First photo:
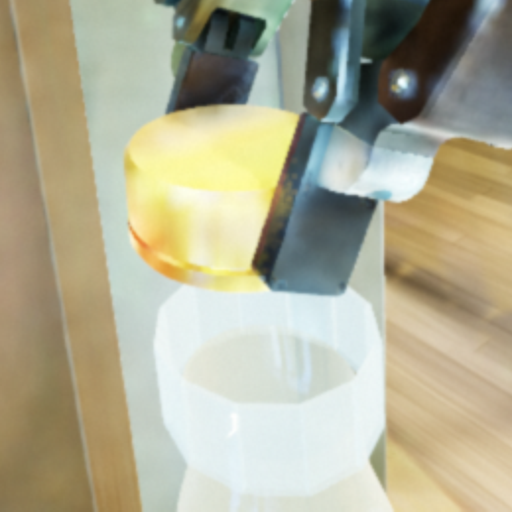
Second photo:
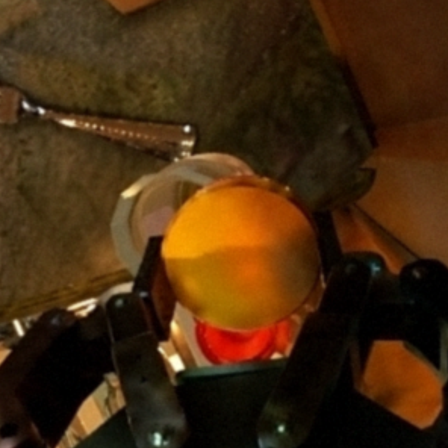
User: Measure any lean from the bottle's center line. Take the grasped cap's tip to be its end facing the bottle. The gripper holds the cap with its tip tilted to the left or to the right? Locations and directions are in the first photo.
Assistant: The tip is tilted to the left.

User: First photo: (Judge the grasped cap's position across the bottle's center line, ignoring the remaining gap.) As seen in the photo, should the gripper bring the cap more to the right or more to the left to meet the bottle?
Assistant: It should bring it more to the right.

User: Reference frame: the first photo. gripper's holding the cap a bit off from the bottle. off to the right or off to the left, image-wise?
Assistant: to the left

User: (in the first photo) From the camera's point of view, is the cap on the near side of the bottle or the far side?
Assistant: The far side.

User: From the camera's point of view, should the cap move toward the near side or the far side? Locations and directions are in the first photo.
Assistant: Toward the near side.
